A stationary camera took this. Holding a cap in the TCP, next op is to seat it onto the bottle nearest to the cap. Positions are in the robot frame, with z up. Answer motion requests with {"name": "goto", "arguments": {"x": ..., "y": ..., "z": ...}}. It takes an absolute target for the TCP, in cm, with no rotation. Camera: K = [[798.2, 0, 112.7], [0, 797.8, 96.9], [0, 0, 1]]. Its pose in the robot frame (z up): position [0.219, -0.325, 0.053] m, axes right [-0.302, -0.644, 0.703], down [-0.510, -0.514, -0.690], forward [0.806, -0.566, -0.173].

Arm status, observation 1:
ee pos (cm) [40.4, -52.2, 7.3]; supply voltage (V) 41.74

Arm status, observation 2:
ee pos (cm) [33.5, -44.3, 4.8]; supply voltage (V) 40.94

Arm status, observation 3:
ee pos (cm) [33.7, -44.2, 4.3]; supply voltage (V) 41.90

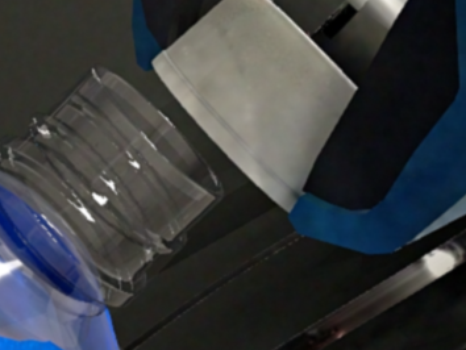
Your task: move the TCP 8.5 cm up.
{"name": "goto", "arguments": {"x": 33.7, "y": -44.2, "z": 12.8}}
